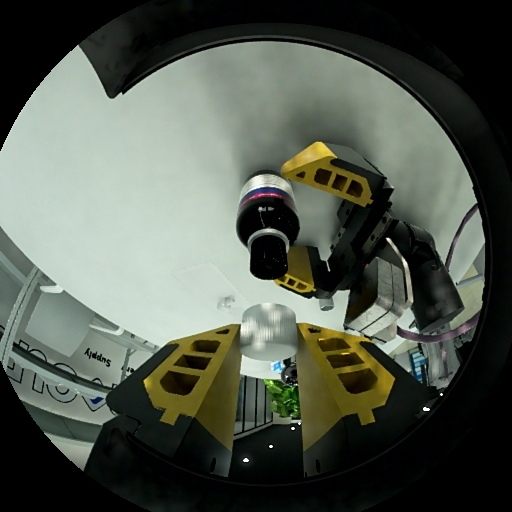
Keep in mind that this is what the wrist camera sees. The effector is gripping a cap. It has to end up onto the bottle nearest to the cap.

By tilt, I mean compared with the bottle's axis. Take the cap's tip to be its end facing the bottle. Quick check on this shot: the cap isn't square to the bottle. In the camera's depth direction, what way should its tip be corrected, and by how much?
Toward the camera, 7.6°
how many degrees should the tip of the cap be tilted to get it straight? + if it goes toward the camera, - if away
+7.6°
